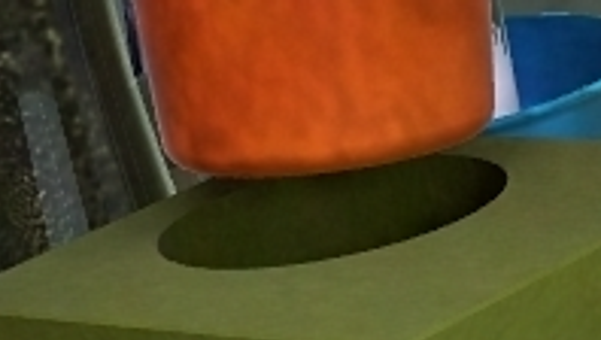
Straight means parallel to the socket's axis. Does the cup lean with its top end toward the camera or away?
away
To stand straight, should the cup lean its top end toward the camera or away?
toward
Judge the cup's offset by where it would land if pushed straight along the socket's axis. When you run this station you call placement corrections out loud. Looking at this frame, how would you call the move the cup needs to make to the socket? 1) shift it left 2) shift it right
1
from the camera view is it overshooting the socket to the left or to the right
to the right
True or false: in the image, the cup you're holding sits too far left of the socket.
False
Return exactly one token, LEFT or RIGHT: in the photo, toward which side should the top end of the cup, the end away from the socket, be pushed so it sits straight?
LEFT
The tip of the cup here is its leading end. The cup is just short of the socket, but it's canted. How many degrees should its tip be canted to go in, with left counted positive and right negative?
-4°
